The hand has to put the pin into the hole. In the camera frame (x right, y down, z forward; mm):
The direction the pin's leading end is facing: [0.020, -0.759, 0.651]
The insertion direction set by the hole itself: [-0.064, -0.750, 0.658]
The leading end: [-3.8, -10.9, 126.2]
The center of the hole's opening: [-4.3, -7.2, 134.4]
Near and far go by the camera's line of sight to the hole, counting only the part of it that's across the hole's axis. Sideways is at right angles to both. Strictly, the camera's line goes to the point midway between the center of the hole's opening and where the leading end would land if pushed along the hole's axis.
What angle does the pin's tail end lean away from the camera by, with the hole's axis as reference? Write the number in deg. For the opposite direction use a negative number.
0

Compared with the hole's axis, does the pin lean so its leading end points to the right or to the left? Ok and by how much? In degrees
5 degrees right

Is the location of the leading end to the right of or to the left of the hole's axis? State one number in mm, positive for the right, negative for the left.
0.6

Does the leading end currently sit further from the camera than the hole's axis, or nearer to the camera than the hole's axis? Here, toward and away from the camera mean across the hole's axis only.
nearer
